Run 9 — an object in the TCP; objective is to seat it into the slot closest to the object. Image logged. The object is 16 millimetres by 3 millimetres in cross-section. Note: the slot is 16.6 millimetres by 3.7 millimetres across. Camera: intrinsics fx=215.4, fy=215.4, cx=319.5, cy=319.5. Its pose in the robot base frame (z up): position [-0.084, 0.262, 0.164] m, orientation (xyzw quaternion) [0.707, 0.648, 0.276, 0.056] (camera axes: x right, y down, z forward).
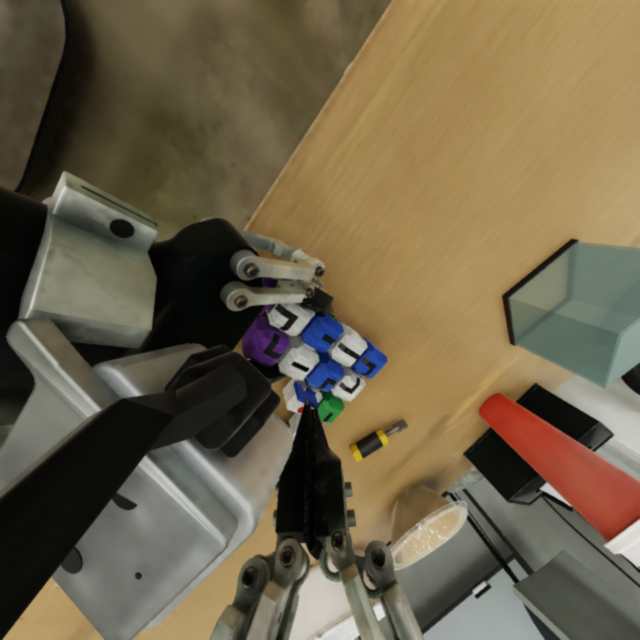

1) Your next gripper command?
Tilt the object's rear end 13.8° to the far side, pivoting on its leading end. Move the object 3.5 mm right and 2.3 mm to the near side. Then push it straight in.
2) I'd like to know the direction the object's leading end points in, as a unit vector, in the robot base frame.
[0.23, 0.06, -0.97]
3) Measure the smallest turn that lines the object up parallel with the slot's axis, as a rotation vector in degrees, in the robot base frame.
[-3, 13, 0]
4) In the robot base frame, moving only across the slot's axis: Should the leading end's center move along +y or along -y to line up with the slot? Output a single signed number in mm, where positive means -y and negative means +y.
-2.9
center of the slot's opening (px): [300, 367]
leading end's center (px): [302, 385]
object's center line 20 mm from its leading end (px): [307, 401]
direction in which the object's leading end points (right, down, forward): [-0.25, -0.23, 0.94]
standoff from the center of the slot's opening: 17.0 mm
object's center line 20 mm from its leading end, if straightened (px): [310, 406]
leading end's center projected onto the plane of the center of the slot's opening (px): [297, 371]
